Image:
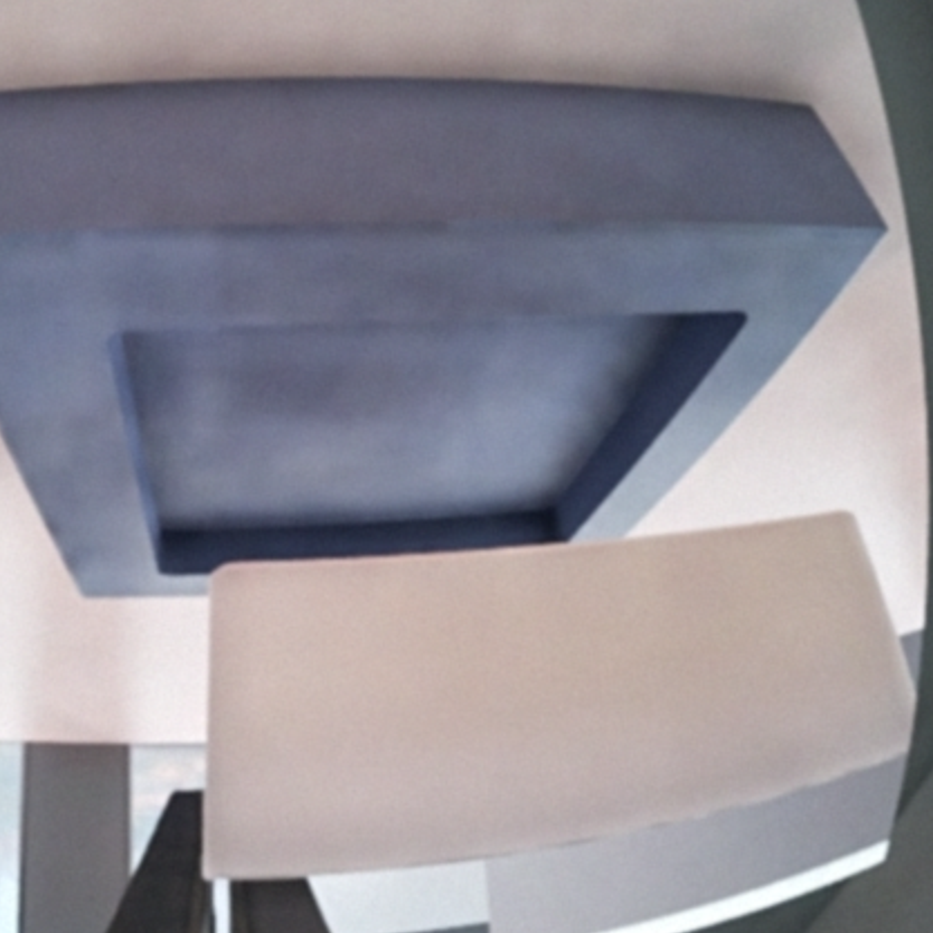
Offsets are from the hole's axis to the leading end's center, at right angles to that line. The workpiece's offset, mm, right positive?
9.3 mm
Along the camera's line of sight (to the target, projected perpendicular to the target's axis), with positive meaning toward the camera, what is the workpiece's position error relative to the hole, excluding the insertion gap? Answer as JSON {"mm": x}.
{"mm": -3.8}
